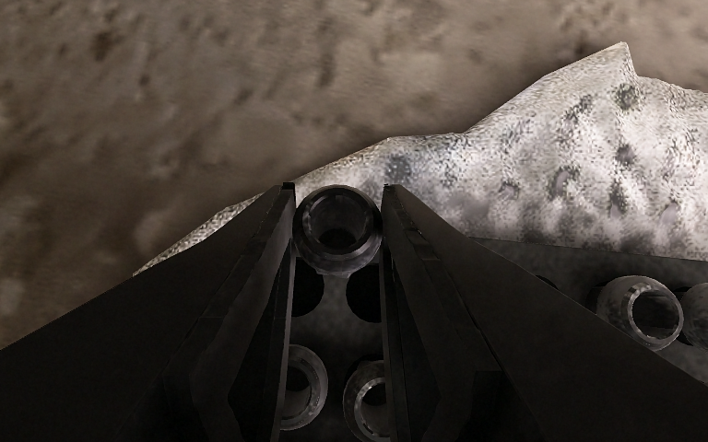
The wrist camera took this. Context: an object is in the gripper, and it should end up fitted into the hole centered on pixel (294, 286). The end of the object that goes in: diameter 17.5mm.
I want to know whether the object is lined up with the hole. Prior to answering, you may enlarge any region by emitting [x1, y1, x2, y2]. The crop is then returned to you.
[200, 140, 440, 380]
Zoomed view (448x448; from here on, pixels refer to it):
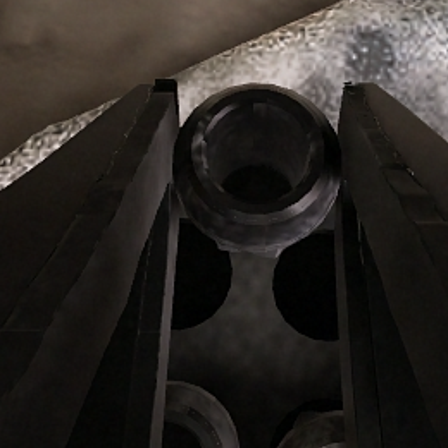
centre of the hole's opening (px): (176, 273)
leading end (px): (255, 207)
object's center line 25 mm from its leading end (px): (257, 158)
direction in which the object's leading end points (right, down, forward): [-0.05, 0.32, 0.95]
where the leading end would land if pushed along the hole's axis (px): (255, 213)
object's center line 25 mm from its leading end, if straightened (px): (256, 186)
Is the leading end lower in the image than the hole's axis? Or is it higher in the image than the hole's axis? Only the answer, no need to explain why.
higher
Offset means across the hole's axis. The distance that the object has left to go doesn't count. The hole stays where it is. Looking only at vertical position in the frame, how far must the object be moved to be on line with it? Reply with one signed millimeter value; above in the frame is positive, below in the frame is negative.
-10.0 mm
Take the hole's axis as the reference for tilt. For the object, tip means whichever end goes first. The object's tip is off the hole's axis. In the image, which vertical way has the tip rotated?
Down
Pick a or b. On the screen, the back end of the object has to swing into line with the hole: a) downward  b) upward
a
